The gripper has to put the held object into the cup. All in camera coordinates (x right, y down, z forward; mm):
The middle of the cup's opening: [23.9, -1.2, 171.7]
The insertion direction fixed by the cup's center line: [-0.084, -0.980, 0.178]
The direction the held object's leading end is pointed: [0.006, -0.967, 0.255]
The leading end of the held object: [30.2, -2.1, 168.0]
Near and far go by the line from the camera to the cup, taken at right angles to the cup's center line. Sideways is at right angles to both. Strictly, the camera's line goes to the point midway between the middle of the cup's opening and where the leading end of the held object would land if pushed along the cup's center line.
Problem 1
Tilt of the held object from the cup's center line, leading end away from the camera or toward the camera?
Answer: away

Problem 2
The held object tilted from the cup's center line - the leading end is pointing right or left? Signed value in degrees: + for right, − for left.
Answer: 4

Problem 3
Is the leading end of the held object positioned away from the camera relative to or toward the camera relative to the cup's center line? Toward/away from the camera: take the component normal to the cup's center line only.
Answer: toward

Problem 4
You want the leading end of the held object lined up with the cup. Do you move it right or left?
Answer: left
